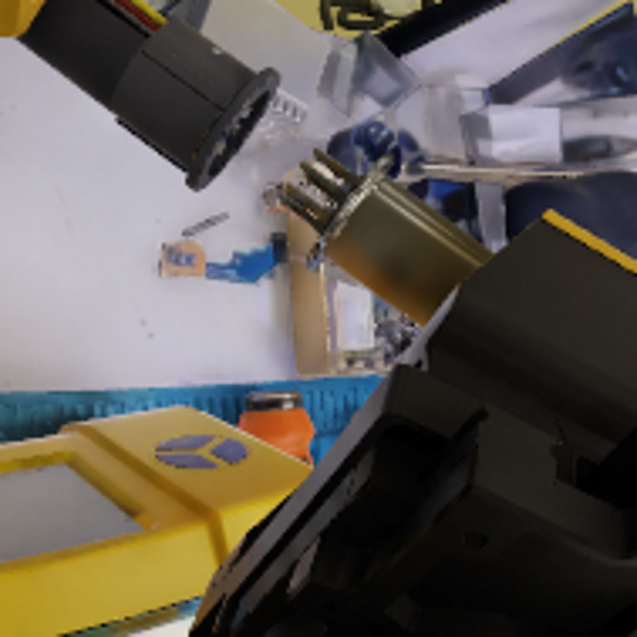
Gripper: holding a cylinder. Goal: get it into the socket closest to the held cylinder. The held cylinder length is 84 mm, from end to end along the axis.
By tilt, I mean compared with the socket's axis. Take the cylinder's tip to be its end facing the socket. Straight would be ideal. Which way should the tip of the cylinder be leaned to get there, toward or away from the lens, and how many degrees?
Toward the lens, 6°
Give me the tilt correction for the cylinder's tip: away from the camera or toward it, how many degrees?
Toward the camera, 6°
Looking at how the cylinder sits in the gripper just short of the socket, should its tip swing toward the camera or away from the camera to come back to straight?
Its tip should swing 6° toward the camera.
